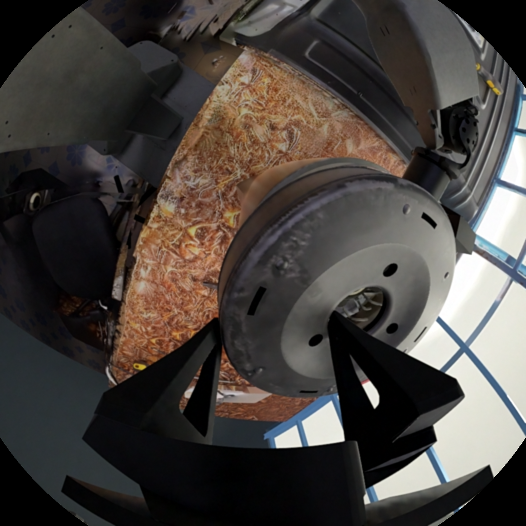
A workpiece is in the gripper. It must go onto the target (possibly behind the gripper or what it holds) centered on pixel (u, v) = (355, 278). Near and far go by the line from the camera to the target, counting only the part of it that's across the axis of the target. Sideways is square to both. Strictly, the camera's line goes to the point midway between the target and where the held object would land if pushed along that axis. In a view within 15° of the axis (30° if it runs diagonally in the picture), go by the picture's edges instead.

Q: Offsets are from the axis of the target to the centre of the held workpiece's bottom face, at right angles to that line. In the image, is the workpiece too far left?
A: Yes

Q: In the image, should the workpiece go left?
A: No

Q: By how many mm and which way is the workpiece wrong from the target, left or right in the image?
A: 12.6 mm left
